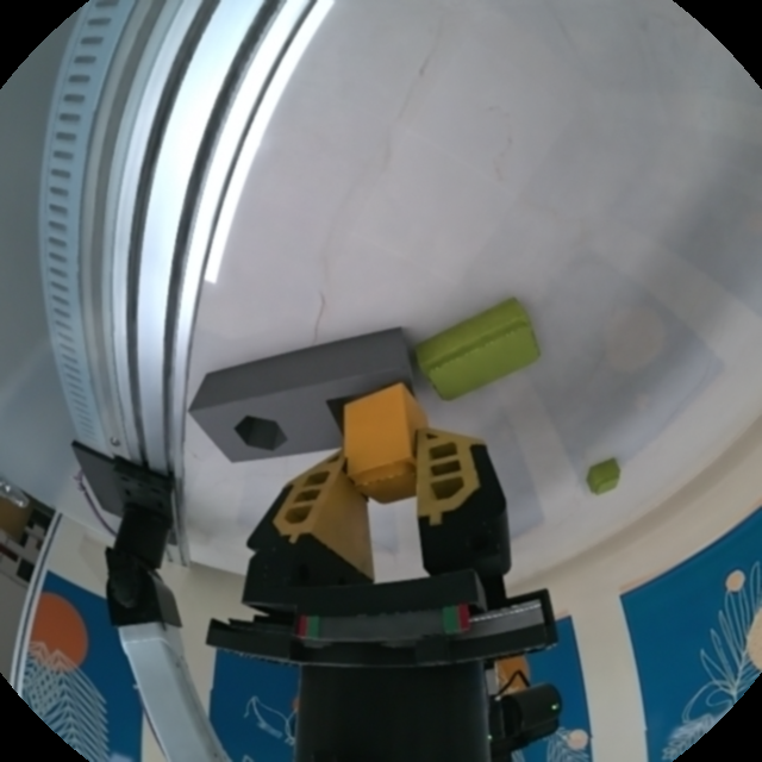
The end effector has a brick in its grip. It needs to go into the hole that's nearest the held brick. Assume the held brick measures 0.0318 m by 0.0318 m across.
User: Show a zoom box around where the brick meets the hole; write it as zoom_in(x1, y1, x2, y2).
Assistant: zoom_in(270, 300, 490, 520)
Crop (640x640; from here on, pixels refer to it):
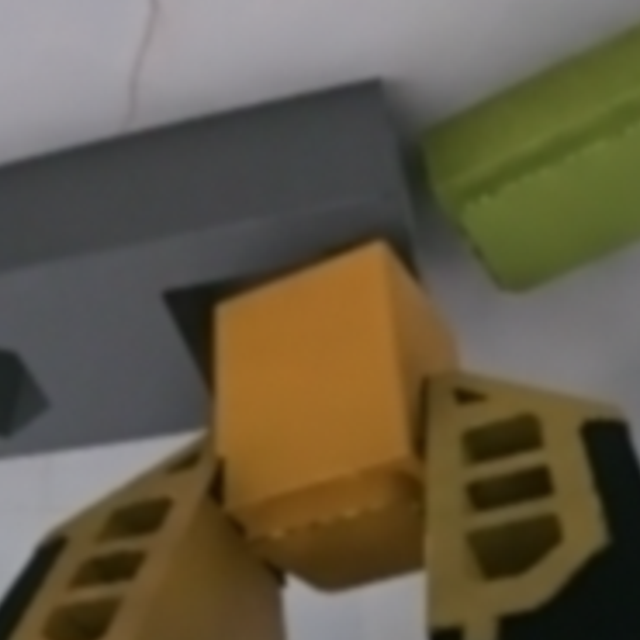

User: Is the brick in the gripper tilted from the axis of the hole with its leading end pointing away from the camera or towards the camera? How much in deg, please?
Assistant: Towards, 7°

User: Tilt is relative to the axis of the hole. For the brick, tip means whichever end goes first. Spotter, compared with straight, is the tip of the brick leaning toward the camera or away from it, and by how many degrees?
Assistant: Toward the camera, 7°
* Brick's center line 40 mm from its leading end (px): (359, 532)
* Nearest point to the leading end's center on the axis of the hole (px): (276, 355)

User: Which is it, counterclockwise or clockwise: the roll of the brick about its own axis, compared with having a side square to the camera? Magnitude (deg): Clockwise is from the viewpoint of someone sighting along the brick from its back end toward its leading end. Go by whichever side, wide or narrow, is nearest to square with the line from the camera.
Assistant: Counterclockwise, 24°

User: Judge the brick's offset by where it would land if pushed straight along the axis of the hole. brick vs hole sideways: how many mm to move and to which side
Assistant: 11 mm, left
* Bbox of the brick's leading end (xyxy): [213, 238, 457, 391]
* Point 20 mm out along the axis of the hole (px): (276, 424)
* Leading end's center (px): (339, 322)
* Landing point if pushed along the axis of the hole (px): (338, 304)

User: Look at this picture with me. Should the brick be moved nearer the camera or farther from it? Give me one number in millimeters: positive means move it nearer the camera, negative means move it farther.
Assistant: -8 mm
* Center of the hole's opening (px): (276, 337)

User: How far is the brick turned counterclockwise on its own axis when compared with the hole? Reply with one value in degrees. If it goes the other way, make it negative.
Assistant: 15

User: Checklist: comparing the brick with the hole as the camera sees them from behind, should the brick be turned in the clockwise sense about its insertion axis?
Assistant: Yes
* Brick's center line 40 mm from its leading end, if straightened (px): (352, 518)
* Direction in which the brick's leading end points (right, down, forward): [-0.07, -0.74, 0.67]
